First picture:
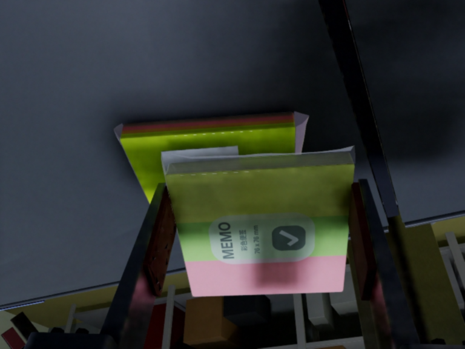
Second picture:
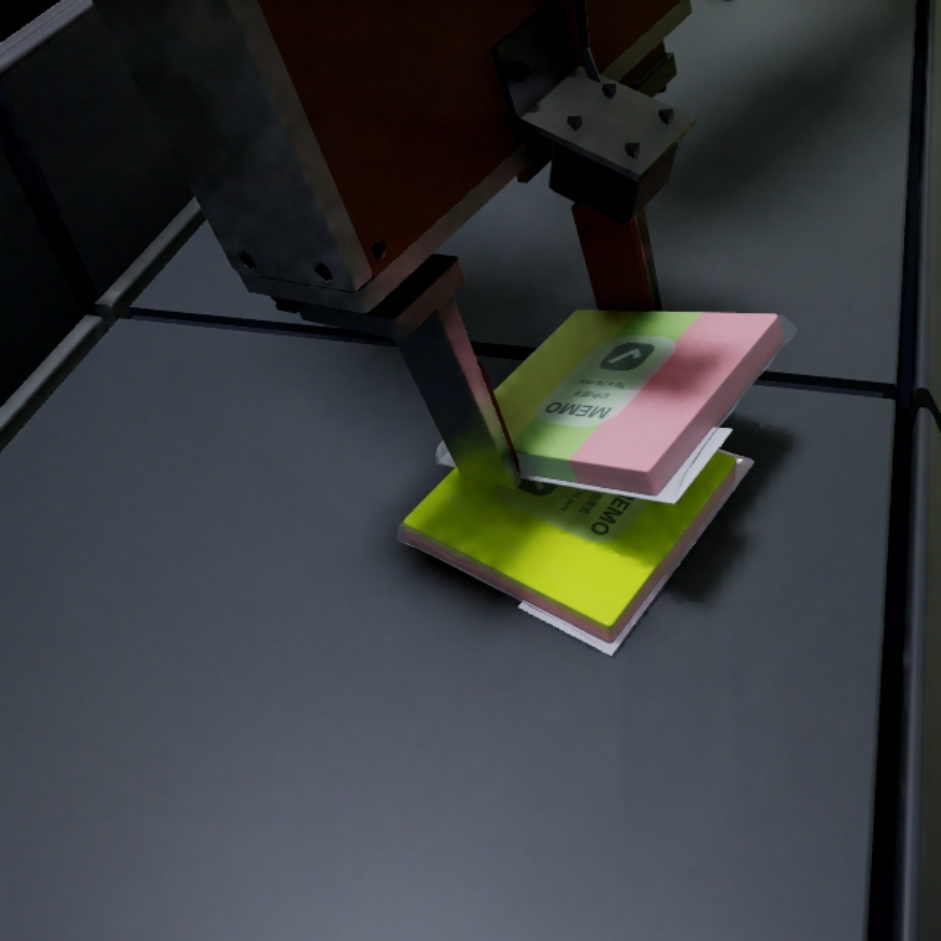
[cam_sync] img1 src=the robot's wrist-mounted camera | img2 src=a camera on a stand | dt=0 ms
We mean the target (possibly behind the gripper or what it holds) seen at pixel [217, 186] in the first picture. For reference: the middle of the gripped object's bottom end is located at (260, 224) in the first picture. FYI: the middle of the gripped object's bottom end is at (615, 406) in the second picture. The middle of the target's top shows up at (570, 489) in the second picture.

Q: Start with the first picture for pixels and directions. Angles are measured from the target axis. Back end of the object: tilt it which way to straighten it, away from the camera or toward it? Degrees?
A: Away from the camera, 18°
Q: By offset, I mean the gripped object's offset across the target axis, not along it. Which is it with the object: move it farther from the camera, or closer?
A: Move it closer to the camera, 2.6 mm.
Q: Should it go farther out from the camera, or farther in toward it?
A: Farther in toward the camera, 2.6 mm.
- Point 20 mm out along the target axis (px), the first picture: (216, 220)
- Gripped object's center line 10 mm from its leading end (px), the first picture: (261, 239)
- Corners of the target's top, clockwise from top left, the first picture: (116, 138), (298, 126), (295, 222), (160, 229)
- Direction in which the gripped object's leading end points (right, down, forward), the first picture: [0.03, -0.57, 0.82]
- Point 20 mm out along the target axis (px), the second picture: (567, 443)
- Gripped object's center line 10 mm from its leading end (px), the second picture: (606, 379)
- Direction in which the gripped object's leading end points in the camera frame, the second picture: [0.36, 0.78, 0.51]
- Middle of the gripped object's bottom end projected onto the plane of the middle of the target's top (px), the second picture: (617, 454)
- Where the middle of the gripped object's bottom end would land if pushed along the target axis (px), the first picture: (259, 189)
